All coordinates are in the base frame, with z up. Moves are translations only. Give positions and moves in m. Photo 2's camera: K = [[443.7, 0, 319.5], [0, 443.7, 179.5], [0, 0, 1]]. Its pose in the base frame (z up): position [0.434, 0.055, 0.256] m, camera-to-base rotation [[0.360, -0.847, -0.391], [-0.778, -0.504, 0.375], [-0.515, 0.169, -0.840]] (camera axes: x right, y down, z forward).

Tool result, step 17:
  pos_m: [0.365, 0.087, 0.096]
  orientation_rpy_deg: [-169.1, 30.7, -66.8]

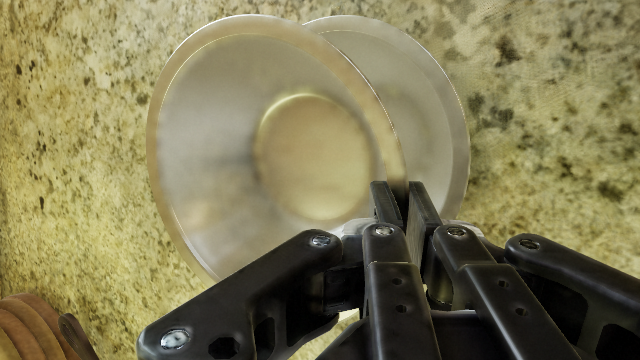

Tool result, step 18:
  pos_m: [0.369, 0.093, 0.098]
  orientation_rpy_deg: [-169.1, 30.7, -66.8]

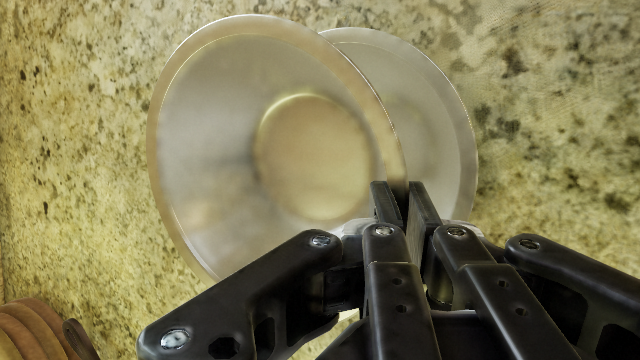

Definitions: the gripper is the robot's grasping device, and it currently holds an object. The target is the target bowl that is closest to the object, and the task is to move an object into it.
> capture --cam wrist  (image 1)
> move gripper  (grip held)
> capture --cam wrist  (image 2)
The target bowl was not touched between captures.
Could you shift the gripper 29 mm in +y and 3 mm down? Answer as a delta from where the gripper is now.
[0.000, 0.029, -0.003]
